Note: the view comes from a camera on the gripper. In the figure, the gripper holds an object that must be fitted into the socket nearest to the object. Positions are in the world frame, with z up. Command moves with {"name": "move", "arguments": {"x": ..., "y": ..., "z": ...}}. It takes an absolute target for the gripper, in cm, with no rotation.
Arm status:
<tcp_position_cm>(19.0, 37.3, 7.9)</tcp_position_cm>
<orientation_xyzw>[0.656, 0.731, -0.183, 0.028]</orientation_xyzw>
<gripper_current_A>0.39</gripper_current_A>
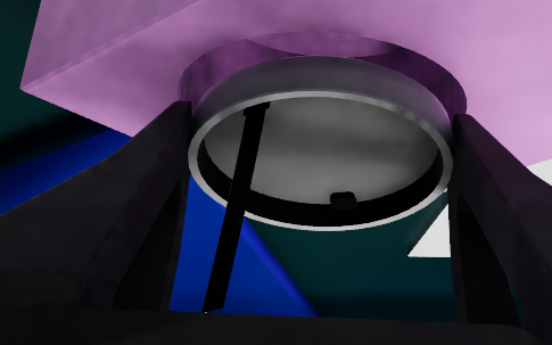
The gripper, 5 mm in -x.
{"name": "move", "arguments": {"x": 18.5, "y": 37.3, "z": 7.9}}
